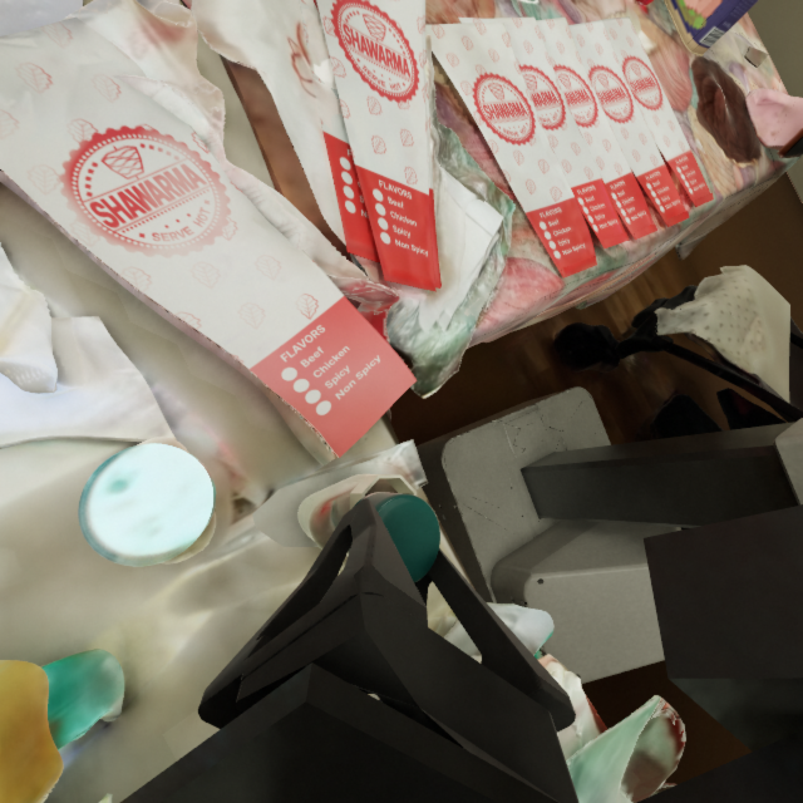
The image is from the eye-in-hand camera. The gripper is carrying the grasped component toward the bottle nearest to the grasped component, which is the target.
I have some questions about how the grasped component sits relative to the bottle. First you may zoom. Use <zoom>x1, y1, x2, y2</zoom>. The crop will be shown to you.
<zoom>260, 430, 500, 670</zoom>
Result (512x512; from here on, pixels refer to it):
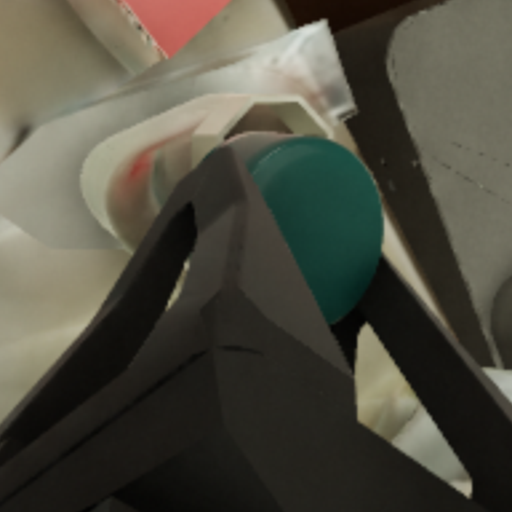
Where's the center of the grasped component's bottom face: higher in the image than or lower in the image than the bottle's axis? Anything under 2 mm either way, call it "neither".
lower
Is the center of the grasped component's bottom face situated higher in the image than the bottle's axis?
no
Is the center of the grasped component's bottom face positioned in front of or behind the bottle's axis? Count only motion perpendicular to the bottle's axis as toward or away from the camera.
in front
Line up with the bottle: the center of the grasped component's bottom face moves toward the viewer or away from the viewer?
away
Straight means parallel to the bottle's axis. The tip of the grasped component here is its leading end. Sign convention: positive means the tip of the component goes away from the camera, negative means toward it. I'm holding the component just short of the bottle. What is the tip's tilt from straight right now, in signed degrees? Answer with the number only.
-7
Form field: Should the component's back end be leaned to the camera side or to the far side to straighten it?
The back end should be leaned 7° to the camera side.
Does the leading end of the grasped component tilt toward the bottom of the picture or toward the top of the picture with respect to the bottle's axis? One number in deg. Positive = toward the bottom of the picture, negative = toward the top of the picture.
-2
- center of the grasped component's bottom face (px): (256, 218)
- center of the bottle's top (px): (277, 160)
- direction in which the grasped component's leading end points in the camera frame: [-0.52, 0.14, 0.84]
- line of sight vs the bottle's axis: 23°
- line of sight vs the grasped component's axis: 30°
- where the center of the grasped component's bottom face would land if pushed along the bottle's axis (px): (247, 217)
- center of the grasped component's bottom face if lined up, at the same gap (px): (286, 160)
